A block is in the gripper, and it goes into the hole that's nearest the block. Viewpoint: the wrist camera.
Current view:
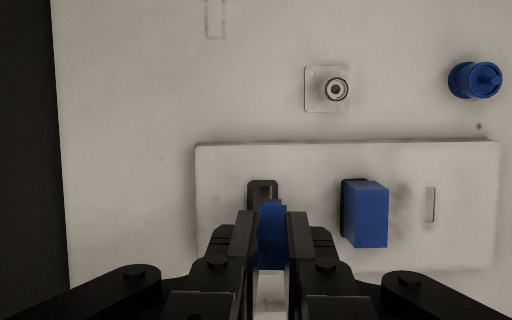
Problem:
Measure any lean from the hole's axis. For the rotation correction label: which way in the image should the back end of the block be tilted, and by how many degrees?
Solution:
Right, 7.5°

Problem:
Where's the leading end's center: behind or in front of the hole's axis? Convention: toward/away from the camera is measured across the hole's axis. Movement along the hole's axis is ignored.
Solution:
Behind

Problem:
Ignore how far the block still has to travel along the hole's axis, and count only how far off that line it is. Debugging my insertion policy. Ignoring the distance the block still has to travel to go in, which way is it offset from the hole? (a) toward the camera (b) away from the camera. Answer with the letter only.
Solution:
b

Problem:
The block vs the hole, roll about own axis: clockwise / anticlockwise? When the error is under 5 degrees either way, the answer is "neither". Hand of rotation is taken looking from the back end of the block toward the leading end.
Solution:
neither

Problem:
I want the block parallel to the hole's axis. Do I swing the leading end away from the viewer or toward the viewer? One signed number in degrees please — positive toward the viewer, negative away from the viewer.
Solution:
-3.8

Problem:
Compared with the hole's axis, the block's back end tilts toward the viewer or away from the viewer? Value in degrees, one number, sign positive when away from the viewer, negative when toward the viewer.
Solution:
3.8
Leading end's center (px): [272, 222]
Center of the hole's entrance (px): [262, 210]
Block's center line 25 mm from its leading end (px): [271, 253]
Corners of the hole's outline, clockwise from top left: [252, 185], [272, 185], [272, 235], [253, 235]
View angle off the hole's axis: 15.3 degrees
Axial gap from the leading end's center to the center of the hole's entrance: 9.6 mm
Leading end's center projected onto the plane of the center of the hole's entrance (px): [269, 215]
